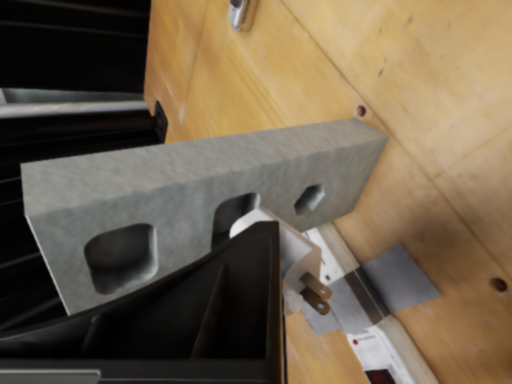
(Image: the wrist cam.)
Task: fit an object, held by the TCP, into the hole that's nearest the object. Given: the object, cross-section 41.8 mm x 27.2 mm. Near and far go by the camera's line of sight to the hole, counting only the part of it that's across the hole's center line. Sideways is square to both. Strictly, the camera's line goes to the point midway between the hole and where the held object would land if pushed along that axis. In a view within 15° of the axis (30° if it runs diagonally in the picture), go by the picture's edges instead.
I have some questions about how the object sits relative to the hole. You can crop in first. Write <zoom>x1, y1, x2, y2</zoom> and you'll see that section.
<zoom>140, 150, 360, 370</zoom>
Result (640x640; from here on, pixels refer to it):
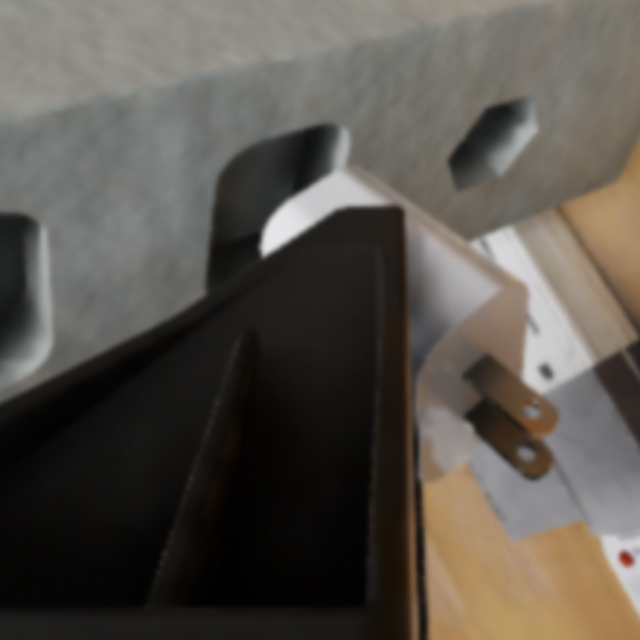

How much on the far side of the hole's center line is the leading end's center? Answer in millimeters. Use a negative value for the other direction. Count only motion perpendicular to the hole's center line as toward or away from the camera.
-1

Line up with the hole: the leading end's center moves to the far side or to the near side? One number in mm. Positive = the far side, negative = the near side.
1

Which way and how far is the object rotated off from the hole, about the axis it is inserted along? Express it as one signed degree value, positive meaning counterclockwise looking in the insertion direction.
+13°

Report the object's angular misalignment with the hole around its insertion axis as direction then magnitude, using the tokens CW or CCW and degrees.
CCW 13

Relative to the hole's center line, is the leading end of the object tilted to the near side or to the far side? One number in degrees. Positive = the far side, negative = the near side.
4

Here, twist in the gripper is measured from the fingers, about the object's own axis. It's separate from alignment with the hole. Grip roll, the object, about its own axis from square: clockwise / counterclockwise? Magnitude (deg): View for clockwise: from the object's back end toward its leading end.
Clockwise, 1°
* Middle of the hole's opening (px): (277,216)
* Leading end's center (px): (323,259)
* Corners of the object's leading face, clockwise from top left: (254,220), (366,150), (378,289), (284,359)
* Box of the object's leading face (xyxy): [254, 150, 378, 359]
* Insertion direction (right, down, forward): [-0.55, -0.58, 0.61]
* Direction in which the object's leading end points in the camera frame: [-0.64, -0.43, 0.64]
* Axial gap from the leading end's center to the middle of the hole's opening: 16 mm
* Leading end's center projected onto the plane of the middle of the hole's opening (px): (283,208)
